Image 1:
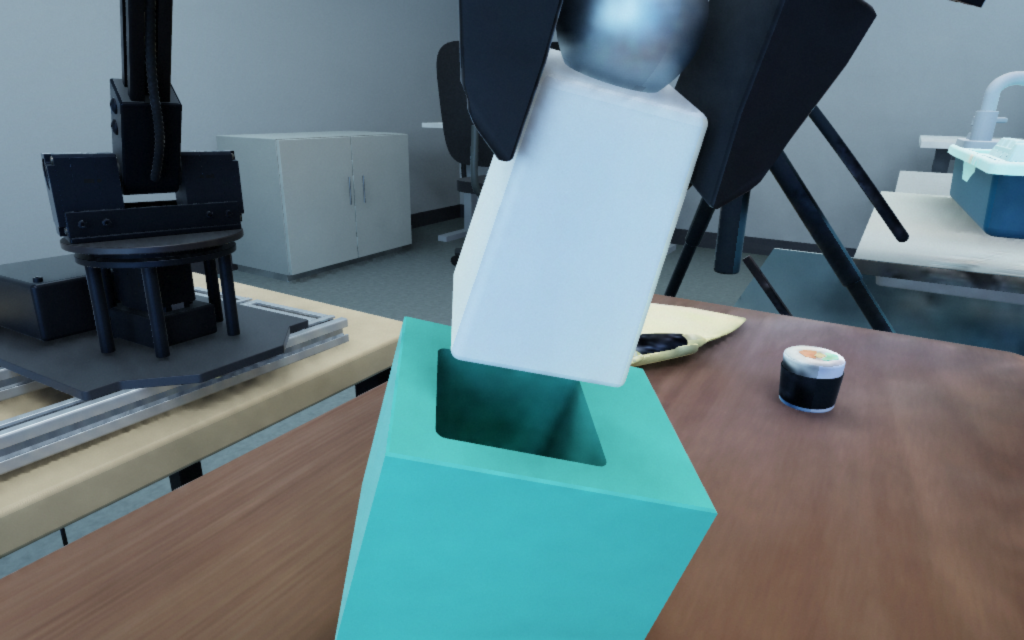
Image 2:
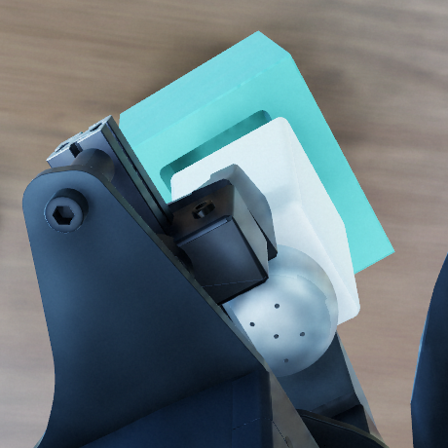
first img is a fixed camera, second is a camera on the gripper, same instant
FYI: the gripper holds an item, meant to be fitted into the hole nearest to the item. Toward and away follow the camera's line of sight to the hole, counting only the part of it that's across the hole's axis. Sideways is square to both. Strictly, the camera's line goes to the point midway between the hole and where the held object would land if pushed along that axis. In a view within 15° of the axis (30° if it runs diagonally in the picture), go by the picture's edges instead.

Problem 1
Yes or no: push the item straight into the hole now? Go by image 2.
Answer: No. Swing the item's rear end 6° right, pivoting on its leading end. Shift the item 3.0 mm left and 1.9 mm to the far side. Then slide it straight in.
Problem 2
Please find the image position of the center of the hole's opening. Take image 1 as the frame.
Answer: [516, 402]
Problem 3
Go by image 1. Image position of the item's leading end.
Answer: [531, 328]
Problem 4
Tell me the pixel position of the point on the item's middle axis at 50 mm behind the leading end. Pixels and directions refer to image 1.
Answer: [606, 105]
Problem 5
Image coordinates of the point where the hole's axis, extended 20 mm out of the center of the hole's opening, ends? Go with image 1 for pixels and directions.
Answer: [543, 328]
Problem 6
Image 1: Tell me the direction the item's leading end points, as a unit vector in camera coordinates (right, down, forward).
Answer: [-0.26, 0.82, 0.51]
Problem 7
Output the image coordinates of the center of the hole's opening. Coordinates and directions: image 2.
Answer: [242, 192]
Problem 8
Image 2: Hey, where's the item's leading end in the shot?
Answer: [258, 202]
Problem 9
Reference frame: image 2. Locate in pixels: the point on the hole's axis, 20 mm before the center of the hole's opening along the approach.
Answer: [251, 215]
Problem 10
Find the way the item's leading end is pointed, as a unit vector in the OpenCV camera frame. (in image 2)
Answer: [0.03, -0.36, 0.93]
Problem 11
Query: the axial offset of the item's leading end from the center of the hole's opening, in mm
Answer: 17.8 mm
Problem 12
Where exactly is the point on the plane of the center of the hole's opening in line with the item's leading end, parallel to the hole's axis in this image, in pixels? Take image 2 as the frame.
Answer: [248, 182]
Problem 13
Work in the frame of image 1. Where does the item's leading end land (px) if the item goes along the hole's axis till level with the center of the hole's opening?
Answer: [508, 393]
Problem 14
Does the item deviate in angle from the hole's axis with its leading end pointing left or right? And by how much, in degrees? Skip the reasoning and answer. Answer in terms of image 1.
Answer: right, 1°
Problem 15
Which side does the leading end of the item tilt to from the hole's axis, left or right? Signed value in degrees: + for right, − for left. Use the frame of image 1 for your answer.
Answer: 1
